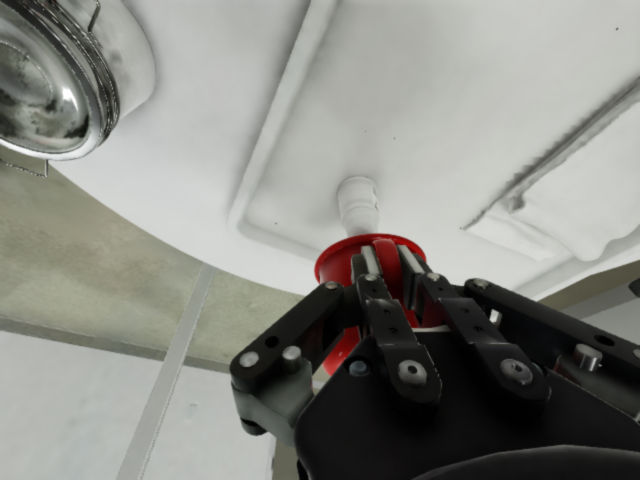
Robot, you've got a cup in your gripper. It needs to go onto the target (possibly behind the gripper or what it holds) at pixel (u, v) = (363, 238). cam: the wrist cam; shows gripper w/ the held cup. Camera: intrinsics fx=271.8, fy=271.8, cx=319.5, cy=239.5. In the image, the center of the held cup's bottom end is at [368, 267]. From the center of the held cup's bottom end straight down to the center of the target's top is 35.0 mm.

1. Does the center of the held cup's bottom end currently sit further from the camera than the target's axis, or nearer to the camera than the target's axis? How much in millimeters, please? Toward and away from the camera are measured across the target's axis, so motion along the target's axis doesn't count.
Nearer, 0.2 mm

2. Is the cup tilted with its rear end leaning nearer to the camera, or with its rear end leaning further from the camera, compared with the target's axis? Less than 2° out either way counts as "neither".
Further
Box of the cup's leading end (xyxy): [314, 231, 424, 294]
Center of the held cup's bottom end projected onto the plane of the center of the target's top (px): [364, 238]
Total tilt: 4°
